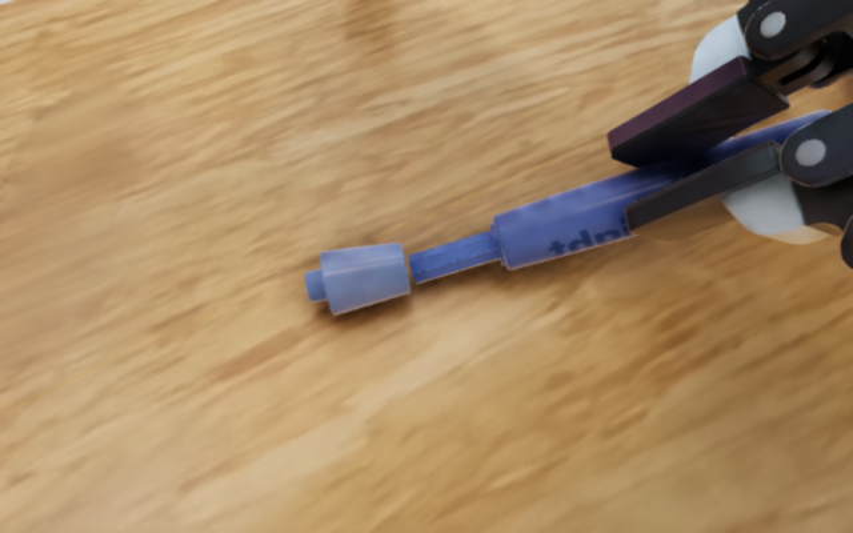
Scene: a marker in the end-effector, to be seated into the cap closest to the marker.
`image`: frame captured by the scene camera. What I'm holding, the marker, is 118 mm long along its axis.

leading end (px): [413, 269]
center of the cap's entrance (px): [405, 267]
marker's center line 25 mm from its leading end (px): [495, 244]
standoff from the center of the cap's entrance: 2.1 mm
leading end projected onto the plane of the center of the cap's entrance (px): [405, 271]
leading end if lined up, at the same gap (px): [412, 265]
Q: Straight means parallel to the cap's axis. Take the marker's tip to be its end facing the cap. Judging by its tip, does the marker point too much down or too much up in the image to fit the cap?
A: down
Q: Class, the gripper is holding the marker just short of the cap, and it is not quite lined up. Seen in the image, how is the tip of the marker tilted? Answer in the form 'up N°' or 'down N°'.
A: down 5°
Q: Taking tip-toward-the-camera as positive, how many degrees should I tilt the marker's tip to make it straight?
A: 10 degrees
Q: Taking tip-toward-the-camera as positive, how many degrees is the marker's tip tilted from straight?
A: -10 degrees
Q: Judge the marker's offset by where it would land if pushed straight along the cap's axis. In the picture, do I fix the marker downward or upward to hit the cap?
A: Fix it upward in the picture.
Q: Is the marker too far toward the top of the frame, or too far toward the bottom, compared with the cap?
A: Too far toward the bottom
